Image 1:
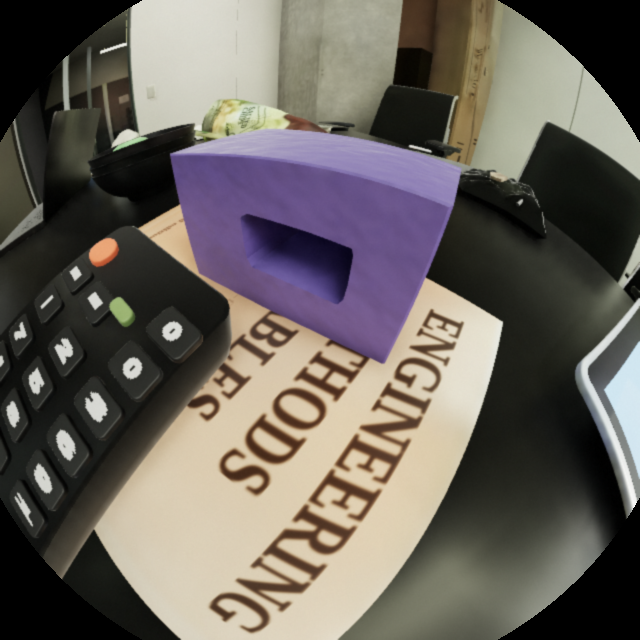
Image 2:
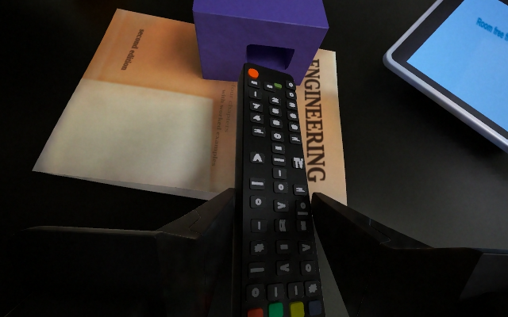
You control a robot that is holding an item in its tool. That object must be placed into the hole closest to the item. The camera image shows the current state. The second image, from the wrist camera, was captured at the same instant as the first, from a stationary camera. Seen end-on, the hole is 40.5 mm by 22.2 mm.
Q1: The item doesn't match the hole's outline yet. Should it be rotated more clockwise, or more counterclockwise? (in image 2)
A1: It should be rotated more counterclockwise.

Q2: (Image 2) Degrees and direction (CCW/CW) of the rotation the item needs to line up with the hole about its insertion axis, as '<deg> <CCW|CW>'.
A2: 13 CCW

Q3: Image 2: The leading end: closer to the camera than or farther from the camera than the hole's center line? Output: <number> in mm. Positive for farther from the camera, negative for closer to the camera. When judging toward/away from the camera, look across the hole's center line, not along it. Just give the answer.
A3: -12.8

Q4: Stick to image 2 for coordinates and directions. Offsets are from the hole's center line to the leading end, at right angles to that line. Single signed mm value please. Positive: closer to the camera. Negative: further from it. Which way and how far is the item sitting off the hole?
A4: 12.8

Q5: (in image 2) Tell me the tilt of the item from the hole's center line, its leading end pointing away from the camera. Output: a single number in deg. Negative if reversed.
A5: -1

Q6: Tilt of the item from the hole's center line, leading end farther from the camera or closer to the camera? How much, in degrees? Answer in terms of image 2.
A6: 1° closer

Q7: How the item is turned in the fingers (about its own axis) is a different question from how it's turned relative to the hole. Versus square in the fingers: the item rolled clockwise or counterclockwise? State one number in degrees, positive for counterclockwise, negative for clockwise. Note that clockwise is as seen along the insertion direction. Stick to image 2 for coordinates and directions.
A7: -20
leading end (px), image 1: (179,281)
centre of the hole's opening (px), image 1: (289,257)
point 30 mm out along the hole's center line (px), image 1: (221,318)
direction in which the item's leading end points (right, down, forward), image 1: [0.51, -0.64, 0.57]
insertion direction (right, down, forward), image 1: [0.50, -0.64, 0.59]
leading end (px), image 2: (264,77)
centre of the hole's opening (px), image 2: (268,57)
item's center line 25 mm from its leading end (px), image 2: (266,105)
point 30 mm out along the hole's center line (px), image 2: (270,85)
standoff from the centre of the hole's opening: 33.6 mm
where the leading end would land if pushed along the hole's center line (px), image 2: (262,44)
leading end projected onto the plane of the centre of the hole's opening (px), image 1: (270,219)
